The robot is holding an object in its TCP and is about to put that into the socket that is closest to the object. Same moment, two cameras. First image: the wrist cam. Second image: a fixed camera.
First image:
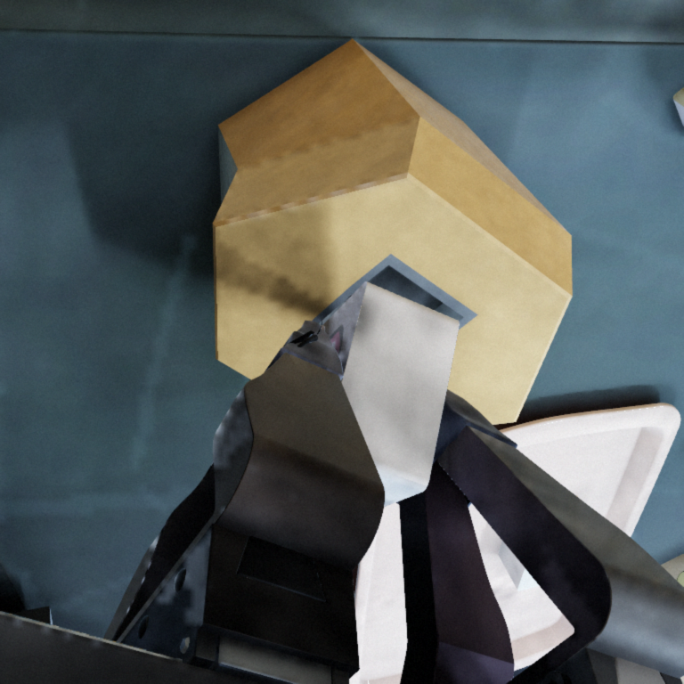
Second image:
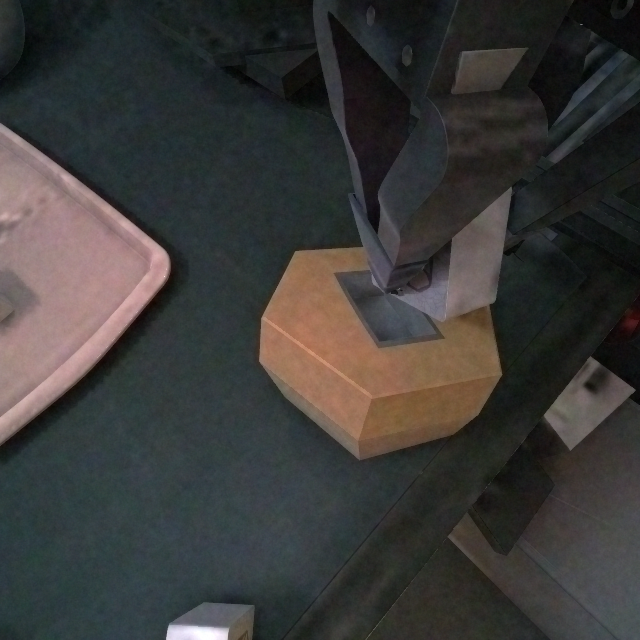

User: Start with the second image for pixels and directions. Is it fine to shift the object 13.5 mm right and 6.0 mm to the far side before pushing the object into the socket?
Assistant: No. That move goes the wrong way. Swing the object's rear end 14° right and 8° to the near side, pivoting on its leading end. Turn it 10° clockwise, as seen from its rear end. Shift the object 13.5 mm left and 6.0 mm to the far side. Then slide it straight in.
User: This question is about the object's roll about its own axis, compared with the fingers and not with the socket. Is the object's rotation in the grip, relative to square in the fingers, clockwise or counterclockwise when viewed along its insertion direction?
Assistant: Counterclockwise
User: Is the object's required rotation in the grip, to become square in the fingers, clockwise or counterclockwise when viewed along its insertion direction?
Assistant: Clockwise
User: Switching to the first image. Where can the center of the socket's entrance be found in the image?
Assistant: (375, 332)
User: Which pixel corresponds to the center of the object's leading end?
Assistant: (377, 330)
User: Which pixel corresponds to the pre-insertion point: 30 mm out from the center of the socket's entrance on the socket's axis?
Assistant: (354, 430)
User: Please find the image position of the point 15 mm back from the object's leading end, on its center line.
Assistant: (362, 392)
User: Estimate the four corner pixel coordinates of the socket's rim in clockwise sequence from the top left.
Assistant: (294, 344), (386, 263), (465, 318), (366, 389)
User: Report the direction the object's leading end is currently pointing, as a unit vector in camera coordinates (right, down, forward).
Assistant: [0.23, -0.87, 0.44]
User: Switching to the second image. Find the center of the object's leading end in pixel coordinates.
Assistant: (428, 293)
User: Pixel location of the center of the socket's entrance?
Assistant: (385, 303)
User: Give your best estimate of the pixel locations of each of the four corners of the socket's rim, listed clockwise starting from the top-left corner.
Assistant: (338, 276), (391, 272), (438, 333), (378, 341)
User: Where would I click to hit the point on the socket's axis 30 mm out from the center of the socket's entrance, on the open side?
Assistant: (405, 231)
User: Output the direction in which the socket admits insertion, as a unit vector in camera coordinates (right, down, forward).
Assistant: [-0.13, 0.76, 0.64]
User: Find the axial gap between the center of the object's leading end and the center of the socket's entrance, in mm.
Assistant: 13.4 mm
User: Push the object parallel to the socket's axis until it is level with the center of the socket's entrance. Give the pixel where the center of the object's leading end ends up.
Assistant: (418, 323)
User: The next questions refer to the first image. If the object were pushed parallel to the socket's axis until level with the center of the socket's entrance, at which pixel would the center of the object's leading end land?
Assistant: (386, 289)
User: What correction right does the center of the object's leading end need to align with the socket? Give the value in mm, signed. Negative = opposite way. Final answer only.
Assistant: -0.3
